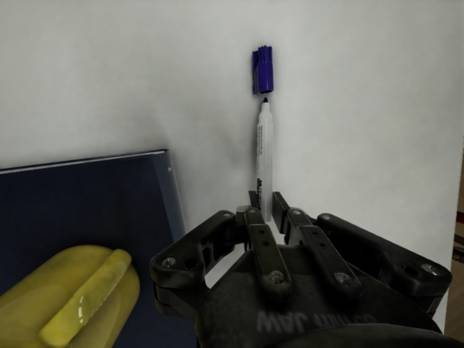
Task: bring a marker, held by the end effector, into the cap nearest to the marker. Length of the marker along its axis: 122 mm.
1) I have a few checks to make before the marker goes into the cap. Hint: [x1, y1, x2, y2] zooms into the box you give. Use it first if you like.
[210, 40, 310, 140]
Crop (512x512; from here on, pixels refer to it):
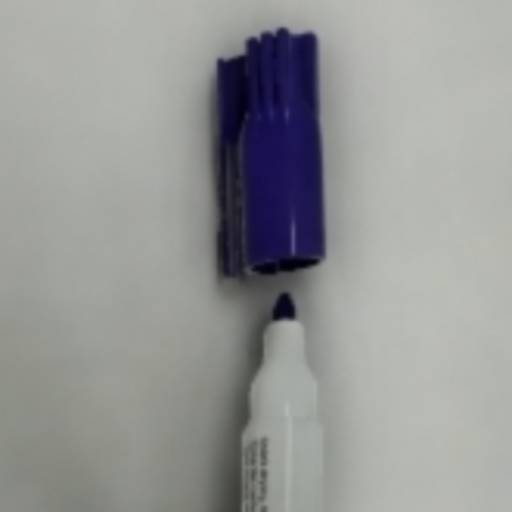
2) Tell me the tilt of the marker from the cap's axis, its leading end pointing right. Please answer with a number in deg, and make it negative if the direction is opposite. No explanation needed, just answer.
3
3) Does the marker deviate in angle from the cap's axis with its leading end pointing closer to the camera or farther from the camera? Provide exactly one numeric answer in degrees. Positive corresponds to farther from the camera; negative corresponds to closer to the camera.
22
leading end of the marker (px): (284, 293)
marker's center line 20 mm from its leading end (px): (283, 389)
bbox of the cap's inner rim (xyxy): [250, 257, 319, 273]
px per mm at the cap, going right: 5.3
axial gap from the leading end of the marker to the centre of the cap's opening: 5.0 mm
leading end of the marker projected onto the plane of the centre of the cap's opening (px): (283, 266)
